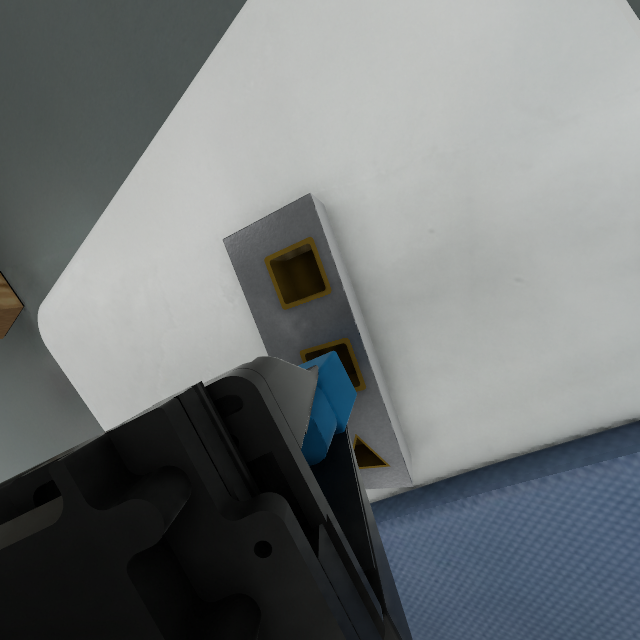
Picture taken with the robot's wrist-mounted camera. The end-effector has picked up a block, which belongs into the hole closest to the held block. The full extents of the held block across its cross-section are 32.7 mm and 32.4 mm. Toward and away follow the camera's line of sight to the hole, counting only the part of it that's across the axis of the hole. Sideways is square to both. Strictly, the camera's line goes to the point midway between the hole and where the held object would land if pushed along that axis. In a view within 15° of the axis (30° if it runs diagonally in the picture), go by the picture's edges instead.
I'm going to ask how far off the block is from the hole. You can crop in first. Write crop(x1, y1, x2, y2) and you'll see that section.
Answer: crop(260, 320, 400, 460)
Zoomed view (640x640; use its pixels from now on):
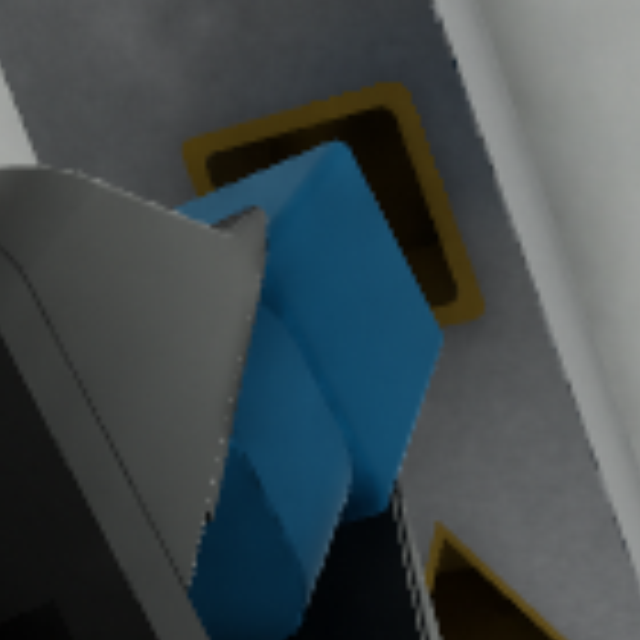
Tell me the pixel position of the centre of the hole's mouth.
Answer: (328, 227)
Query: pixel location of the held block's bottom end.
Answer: (296, 279)
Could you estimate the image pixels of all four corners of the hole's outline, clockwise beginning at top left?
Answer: (201, 155), (390, 102), (462, 301), (271, 341)
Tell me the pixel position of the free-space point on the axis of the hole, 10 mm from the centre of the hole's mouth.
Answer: (313, 252)
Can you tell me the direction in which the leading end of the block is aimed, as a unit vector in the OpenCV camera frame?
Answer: [0.29, -0.19, 0.94]
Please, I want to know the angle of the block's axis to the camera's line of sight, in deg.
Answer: 29.3 deg
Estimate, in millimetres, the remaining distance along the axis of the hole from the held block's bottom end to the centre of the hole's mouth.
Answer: 23.5 mm
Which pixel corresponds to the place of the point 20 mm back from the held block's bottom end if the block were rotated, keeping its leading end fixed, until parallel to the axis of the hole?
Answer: (253, 349)
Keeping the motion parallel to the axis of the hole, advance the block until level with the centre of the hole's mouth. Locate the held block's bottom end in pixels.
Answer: (335, 215)
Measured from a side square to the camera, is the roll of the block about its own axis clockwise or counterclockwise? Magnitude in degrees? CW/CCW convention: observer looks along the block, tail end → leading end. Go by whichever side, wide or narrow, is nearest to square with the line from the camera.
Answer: clockwise, 32.3 deg
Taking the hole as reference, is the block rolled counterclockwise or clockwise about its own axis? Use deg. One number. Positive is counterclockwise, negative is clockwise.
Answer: +7.4
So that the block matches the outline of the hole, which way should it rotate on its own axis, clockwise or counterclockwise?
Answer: clockwise
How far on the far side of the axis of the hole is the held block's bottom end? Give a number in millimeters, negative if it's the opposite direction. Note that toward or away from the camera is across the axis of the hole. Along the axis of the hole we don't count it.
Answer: -2.5
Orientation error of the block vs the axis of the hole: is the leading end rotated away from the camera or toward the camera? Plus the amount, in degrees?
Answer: away, 1.2 deg
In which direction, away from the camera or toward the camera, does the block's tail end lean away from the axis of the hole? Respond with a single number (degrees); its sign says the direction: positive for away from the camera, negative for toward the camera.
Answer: -1.2
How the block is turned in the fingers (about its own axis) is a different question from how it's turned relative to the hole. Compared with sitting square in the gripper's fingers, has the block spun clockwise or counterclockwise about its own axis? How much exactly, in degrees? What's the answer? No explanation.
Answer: counterclockwise, 0.6 deg
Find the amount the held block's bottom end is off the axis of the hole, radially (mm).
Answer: 2.5 mm
